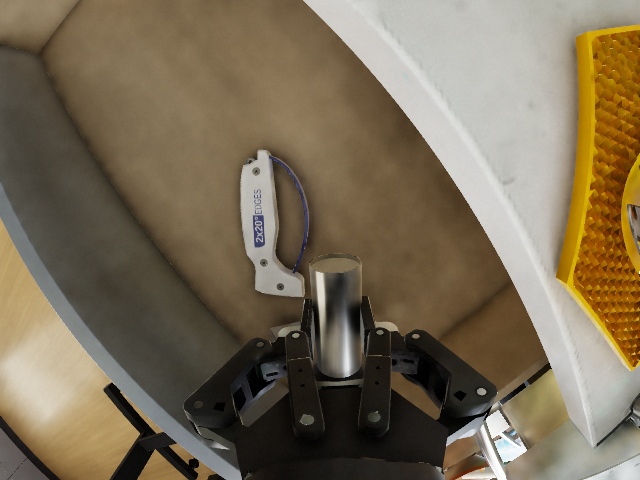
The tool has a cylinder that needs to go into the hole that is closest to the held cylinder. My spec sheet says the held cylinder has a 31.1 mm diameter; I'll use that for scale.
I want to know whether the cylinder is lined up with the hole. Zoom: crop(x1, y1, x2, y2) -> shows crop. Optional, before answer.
crop(240, 190, 470, 420)
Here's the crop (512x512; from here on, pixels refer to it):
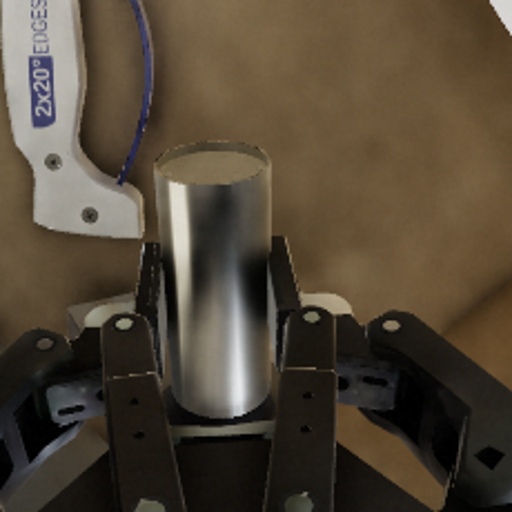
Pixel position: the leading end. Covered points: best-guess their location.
(221, 385)
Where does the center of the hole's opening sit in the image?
(214, 405)
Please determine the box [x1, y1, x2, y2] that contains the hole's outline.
[161, 376, 266, 437]
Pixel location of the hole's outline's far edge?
(213, 376)
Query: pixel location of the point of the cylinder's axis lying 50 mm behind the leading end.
(215, 251)
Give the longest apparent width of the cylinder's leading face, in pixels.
98 px
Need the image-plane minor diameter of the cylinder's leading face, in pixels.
62 px
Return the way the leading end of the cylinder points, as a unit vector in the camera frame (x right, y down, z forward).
[0.06, 0.95, 0.31]
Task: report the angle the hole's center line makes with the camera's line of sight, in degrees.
53.2°
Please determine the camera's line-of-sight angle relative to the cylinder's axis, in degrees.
49.4°
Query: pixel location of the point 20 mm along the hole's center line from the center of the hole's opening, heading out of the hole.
(211, 354)
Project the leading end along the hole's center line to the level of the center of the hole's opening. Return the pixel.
(222, 408)
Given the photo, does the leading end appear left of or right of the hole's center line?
Right
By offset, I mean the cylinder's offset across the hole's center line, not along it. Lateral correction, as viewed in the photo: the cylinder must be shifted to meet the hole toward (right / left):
Left
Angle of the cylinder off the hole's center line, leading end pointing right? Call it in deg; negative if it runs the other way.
0.0
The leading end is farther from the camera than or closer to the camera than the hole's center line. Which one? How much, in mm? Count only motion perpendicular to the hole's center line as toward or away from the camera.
Closer, 1.9 mm
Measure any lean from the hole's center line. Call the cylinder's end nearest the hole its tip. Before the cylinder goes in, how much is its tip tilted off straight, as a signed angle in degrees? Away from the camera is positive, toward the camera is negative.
+5.4°
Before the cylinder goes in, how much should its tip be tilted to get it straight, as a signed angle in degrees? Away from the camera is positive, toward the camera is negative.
-5.4°
